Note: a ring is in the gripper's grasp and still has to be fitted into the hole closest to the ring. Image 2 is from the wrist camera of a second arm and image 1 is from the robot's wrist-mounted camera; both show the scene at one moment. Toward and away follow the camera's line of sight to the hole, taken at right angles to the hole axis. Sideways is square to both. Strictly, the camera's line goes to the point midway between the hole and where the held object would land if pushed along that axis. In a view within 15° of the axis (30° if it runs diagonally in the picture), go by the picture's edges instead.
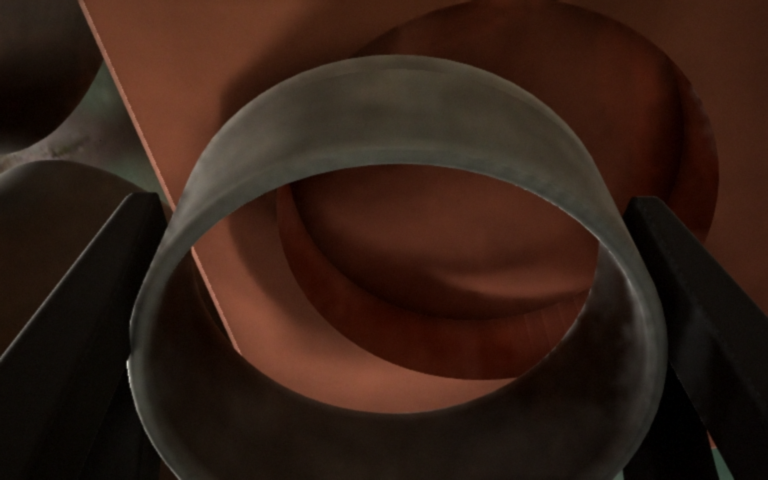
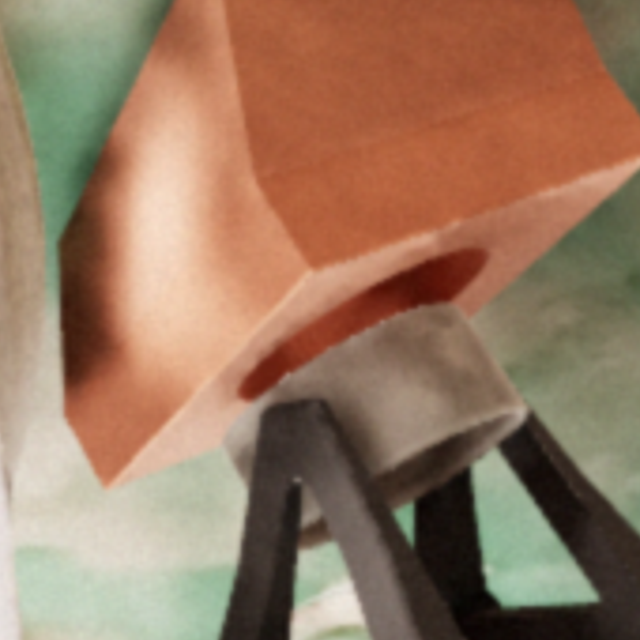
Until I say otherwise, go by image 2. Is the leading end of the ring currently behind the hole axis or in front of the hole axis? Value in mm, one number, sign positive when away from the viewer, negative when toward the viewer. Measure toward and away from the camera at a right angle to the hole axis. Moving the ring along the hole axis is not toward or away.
-10.6

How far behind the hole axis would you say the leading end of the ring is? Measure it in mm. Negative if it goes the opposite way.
-10.6

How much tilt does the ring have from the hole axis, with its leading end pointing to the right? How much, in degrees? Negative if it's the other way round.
-1

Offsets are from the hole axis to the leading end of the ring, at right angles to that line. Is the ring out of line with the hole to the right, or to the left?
left

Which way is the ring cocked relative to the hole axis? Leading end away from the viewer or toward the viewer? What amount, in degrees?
Away, 1°
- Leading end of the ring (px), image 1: (394,260)
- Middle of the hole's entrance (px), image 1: (495,216)
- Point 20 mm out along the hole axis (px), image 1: (515,301)
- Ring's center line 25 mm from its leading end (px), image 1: (397,386)
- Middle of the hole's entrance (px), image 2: (362,327)
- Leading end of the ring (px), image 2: (339,377)
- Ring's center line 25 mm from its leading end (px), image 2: (404,479)
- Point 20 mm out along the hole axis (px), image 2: (412,406)
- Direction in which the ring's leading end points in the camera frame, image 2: [-0.44, -0.80, 0.40]
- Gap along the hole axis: 8.8 mm
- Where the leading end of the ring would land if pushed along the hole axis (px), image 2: (317,342)
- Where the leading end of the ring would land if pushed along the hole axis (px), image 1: (393,226)
